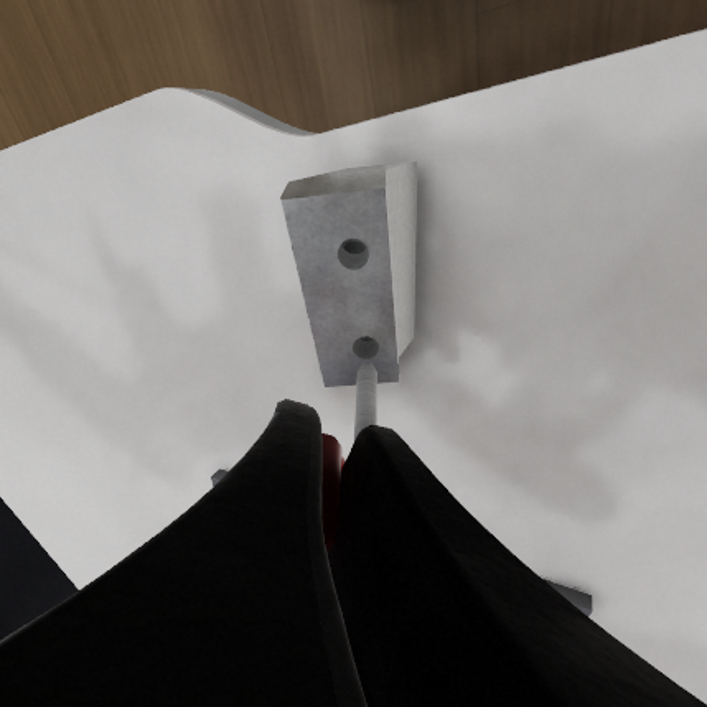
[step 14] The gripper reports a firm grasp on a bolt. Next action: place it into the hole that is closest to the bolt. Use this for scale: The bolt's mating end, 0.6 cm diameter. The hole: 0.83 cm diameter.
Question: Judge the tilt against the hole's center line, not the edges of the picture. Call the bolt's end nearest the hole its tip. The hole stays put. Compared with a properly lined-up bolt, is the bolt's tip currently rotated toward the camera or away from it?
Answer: The tip is rotated 5.1° toward the camera.

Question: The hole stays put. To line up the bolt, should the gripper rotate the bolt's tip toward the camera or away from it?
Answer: Rotate the tip 5.1° away from the camera.

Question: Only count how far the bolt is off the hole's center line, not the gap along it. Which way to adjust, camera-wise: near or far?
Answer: Near.
